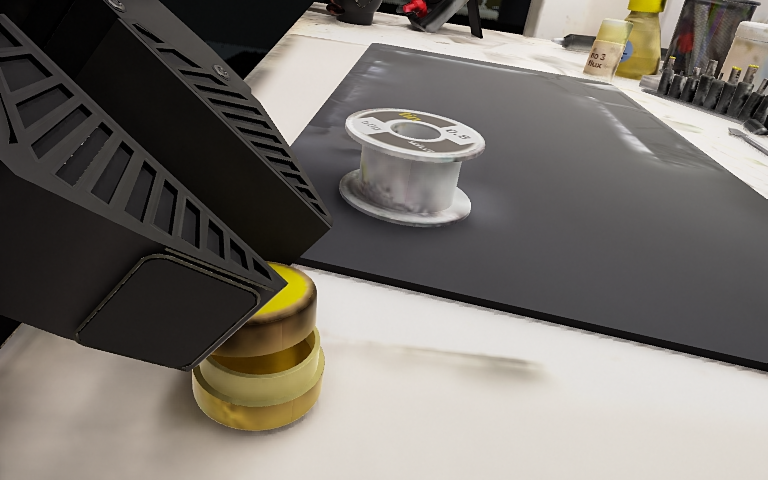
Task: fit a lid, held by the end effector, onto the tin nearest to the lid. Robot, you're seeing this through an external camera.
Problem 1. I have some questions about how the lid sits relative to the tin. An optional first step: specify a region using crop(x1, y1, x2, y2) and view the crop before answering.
crop(130, 210, 380, 460)
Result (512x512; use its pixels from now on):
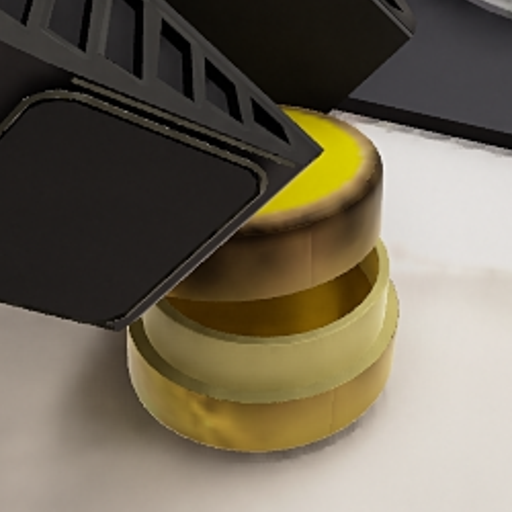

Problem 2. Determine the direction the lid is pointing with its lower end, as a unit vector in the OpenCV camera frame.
[-0.07, 0.93, 0.37]

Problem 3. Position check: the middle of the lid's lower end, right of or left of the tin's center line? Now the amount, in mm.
3 mm left

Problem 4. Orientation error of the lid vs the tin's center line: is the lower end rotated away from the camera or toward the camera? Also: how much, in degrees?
7 degrees toward

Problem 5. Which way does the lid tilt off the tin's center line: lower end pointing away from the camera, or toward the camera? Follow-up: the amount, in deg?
7 degrees toward

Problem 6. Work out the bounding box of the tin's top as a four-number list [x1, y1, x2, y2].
[143, 188, 389, 344]

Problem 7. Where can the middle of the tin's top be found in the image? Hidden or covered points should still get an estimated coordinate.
(269, 259)

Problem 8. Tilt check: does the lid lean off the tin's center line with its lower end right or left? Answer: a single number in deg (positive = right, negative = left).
3

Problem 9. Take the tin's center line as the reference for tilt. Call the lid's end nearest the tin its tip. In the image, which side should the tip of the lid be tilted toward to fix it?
Left

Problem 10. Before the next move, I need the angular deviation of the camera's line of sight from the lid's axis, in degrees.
60

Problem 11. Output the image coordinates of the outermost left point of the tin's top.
(141, 259)

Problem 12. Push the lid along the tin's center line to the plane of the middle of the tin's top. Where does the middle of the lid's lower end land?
(241, 258)
